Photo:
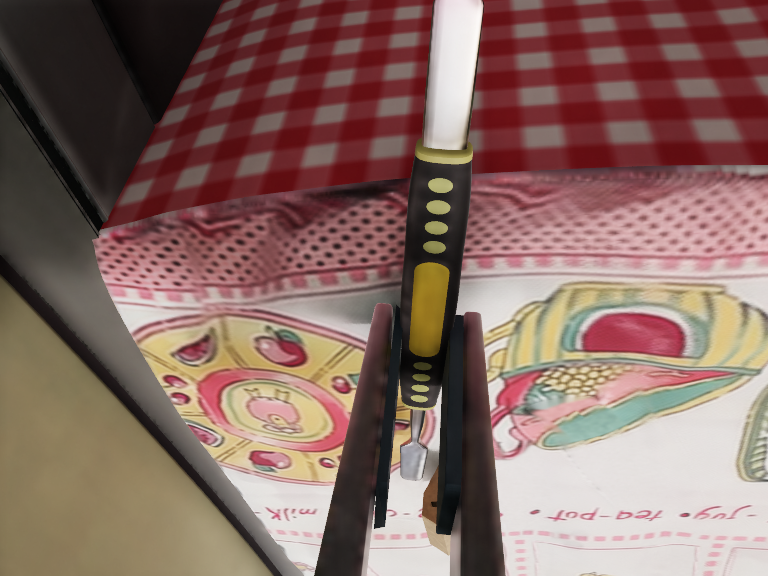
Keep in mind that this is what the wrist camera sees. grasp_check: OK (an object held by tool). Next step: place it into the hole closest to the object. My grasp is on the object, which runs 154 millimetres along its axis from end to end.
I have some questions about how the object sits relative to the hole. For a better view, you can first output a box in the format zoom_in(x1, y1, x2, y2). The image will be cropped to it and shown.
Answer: zoom_in(360, 390, 500, 530)
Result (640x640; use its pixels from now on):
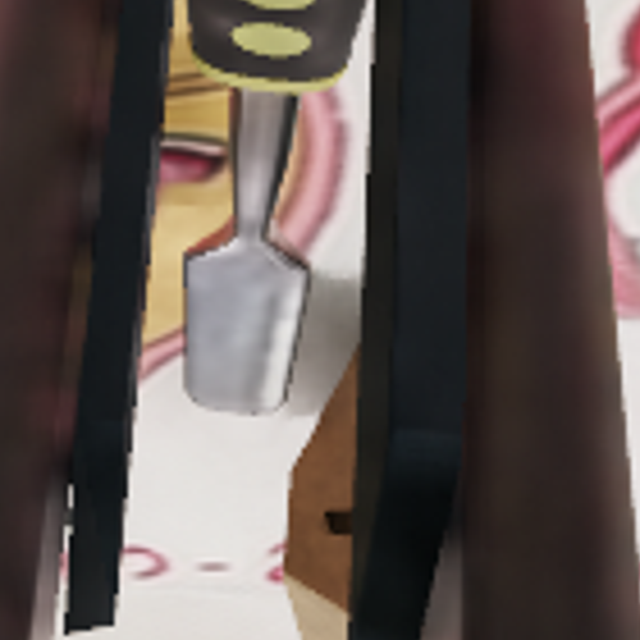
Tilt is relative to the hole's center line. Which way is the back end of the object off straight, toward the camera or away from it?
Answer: Toward the camera, by 3°.
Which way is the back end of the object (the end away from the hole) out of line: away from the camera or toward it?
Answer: Toward it
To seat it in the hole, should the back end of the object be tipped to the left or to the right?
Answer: left
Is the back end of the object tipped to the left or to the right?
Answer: right
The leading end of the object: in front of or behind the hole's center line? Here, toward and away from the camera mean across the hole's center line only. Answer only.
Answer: Behind
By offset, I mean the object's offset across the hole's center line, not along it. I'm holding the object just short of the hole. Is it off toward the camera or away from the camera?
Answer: It's off away from the camera.
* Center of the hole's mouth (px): (378, 523)
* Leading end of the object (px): (233, 412)
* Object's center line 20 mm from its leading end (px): (247, 269)
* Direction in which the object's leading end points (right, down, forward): [-0.02, 0.68, 0.73]
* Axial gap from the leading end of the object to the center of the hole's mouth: 11.6 mm
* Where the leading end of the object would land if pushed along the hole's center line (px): (256, 487)
